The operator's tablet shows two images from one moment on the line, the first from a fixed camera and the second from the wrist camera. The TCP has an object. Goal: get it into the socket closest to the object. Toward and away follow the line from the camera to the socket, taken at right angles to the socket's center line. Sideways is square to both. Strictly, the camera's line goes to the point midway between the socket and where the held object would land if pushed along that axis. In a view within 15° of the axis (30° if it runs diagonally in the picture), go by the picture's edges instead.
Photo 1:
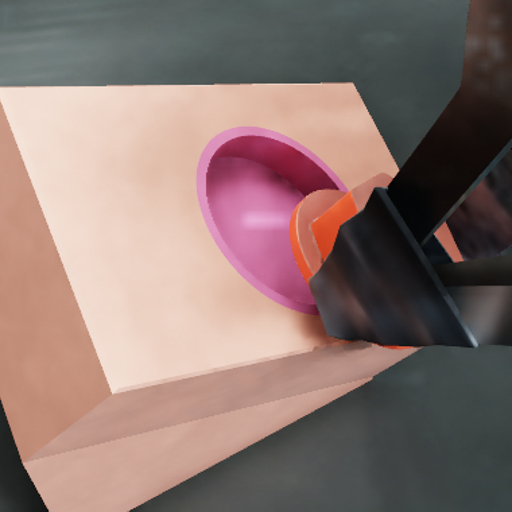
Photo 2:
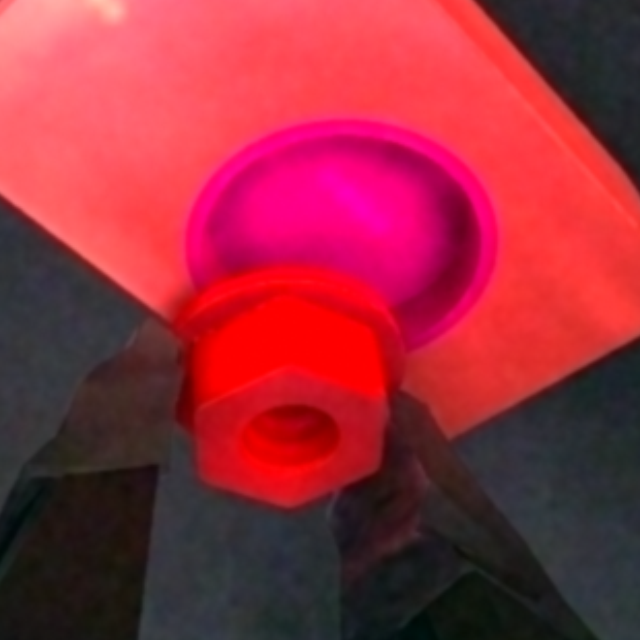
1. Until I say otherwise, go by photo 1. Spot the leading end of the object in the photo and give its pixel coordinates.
(360, 271)

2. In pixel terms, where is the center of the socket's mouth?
(287, 216)

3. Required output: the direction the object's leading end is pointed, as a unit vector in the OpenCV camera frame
[-0.50, 0.58, 0.64]

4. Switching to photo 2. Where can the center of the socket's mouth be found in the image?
(339, 254)

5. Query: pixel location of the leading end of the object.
(280, 362)

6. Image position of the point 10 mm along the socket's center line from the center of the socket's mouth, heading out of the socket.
(343, 303)

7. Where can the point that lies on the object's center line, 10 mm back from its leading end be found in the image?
(287, 418)

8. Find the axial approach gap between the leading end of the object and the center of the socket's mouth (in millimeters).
6.1 mm

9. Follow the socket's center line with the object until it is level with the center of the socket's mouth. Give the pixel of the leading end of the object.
(280, 331)

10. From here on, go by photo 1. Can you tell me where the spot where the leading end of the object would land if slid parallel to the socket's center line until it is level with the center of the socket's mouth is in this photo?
(339, 285)

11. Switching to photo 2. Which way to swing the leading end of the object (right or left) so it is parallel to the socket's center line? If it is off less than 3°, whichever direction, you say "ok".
right

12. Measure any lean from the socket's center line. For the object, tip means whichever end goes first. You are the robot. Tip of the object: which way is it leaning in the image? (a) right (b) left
b

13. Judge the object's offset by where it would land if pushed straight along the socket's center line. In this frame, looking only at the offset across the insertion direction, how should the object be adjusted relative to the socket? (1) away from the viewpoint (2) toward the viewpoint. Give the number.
2
